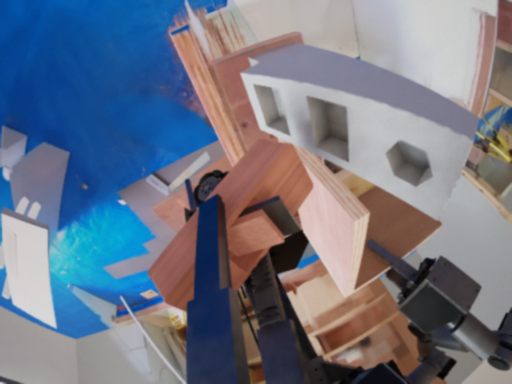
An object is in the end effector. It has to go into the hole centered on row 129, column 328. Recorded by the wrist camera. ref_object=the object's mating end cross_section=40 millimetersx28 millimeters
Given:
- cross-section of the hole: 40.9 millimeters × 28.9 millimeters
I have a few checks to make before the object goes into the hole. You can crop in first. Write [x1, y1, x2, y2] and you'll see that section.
[100, 20, 390, 310]
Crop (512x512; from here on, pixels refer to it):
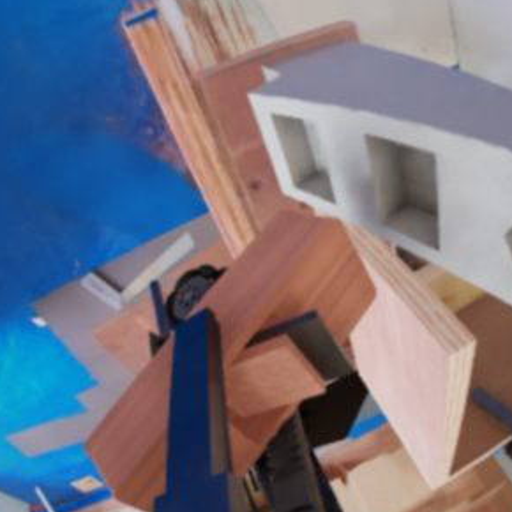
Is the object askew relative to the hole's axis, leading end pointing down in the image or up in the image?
Up
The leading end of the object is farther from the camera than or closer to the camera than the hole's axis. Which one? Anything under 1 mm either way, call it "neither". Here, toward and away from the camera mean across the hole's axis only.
Farther
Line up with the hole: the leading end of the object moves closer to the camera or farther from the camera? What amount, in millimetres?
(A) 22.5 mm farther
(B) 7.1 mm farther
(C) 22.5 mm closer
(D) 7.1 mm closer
C
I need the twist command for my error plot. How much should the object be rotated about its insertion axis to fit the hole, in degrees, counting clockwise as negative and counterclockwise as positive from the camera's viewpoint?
-10°
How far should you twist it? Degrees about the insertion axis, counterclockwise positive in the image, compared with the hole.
-10
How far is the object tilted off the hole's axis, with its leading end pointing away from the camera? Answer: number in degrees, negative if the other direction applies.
1
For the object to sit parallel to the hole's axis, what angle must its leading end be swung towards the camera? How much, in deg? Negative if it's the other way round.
1
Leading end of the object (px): (330, 250)
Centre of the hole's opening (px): (404, 193)
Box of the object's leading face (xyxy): [280, 207, 378, 293]
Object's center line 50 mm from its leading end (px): (246, 357)
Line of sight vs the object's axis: 64 deg
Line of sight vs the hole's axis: 51 deg
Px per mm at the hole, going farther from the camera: 1.7
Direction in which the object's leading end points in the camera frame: [0.60, -0.75, 0.27]
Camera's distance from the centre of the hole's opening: 14.7 cm
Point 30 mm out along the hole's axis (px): (346, 240)
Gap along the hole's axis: 25.8 mm
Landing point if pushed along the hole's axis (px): (375, 213)
